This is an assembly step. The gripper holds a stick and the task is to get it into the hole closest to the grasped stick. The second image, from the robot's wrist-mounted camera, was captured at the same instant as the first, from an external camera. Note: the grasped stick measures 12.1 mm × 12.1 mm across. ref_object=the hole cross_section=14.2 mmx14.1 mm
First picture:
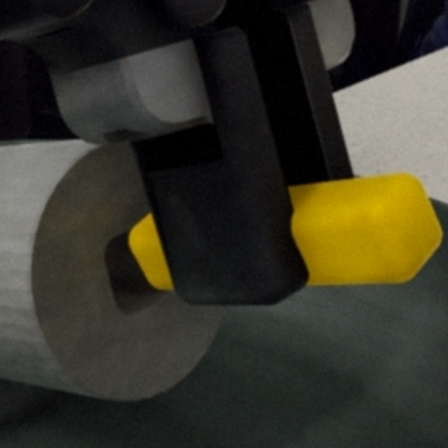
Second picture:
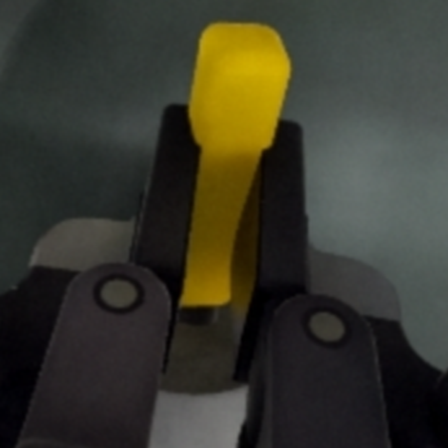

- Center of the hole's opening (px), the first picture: (140, 268)
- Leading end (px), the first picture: (155, 246)
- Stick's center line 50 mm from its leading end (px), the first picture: (400, 226)
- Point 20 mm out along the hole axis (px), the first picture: (221, 272)
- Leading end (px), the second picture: (196, 285)
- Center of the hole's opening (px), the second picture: (183, 295)
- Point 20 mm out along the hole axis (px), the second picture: (198, 214)
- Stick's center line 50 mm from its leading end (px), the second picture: (245, 54)
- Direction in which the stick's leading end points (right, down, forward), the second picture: [-0.15, 0.80, 0.58]
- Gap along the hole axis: 0.0076 m
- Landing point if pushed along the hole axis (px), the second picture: (190, 315)
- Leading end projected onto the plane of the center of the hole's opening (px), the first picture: (126, 245)
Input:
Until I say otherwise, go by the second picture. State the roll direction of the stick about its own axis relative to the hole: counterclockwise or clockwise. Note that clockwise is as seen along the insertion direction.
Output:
Counterclockwise
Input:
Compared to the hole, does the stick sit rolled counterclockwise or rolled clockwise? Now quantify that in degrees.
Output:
Counterclockwise, 14°
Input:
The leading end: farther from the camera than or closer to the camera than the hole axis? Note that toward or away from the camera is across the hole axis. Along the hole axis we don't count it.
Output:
Closer
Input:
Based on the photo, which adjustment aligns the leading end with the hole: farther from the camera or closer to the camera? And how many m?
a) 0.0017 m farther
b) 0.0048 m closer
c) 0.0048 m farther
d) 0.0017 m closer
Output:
c
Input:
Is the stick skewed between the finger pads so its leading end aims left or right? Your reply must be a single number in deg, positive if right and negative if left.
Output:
0
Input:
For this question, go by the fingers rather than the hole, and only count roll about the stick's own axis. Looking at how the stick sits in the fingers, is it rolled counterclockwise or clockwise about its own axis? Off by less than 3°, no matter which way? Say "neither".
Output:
Counterclockwise
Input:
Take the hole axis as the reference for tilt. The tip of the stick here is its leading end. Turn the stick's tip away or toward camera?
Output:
toward
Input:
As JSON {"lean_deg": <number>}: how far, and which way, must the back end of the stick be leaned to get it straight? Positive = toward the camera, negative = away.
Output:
{"lean_deg": -4}
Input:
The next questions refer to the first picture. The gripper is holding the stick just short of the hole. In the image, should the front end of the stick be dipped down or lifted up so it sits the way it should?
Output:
up
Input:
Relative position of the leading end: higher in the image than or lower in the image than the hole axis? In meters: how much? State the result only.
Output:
Higher, 0.0038 m
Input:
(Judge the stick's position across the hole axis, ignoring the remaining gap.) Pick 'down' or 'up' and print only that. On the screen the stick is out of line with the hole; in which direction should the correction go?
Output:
down
